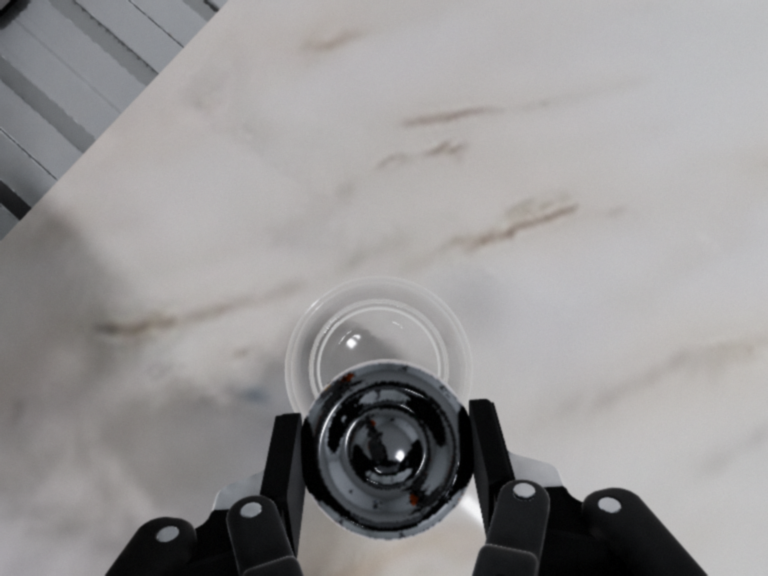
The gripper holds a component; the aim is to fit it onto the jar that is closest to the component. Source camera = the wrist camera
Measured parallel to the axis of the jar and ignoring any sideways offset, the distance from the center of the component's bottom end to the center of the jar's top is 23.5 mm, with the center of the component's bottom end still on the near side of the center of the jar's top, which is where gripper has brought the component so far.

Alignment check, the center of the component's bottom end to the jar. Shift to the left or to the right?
left
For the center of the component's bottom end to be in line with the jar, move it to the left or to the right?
left
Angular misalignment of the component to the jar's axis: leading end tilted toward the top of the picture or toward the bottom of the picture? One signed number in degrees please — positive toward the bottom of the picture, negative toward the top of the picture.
0.4
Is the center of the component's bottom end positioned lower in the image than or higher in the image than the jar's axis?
lower
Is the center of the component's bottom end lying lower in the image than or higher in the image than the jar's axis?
lower
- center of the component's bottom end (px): [387, 445]
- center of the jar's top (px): [379, 368]
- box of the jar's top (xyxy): [310, 300, 447, 437]
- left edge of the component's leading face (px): [301, 445]
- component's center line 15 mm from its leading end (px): [387, 450]
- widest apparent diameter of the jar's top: 140 px
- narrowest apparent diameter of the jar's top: 136 px
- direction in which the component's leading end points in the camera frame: [0.00, 0.13, 0.99]
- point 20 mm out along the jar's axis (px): [379, 367]
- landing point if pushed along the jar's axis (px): [386, 438]
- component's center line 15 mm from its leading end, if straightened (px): [387, 450]
